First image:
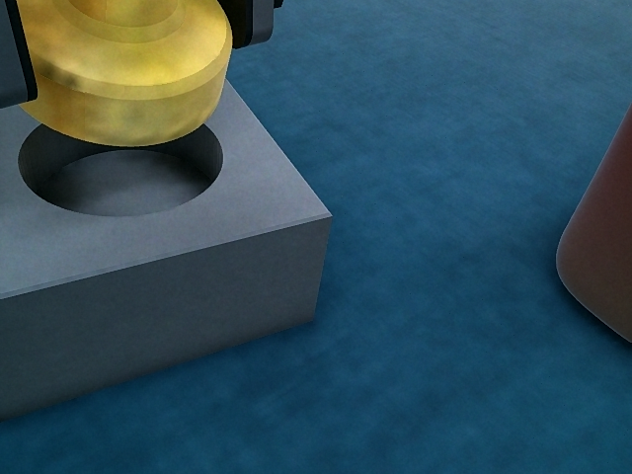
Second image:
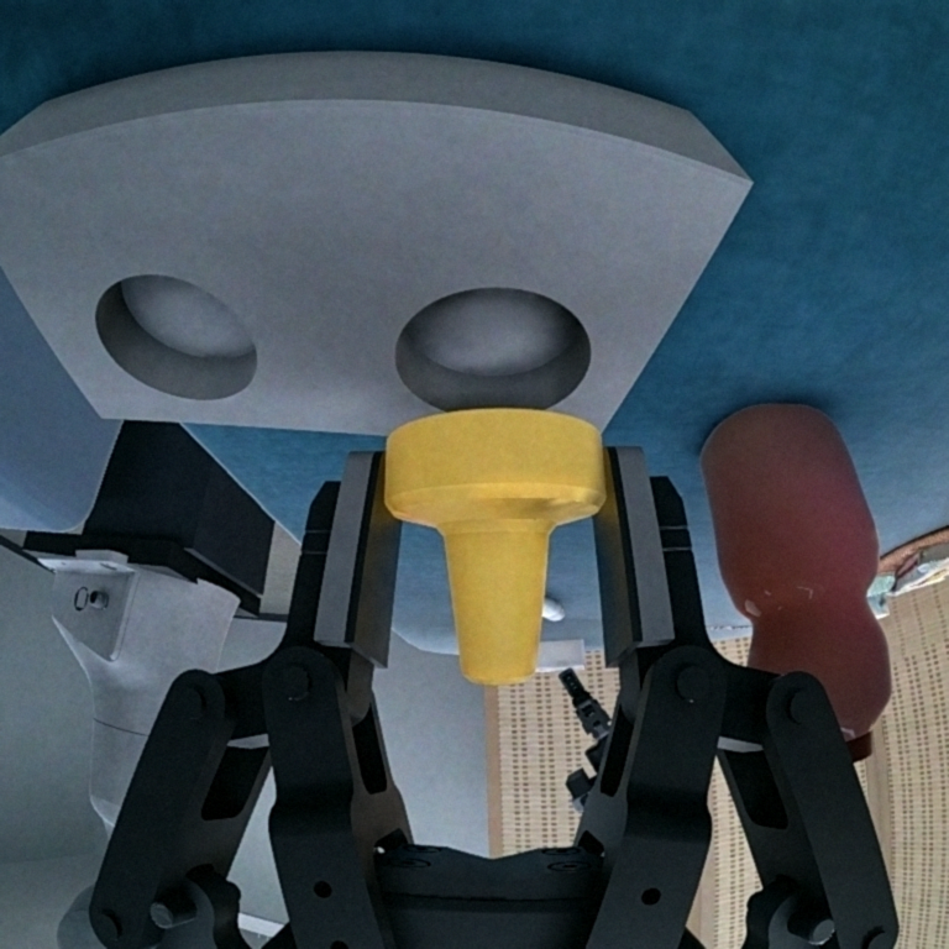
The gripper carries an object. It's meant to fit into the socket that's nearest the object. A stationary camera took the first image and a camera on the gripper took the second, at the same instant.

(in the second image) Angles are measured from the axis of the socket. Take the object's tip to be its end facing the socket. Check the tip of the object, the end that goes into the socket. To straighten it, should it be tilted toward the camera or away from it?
Away from it
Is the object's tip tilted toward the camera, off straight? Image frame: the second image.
Yes.
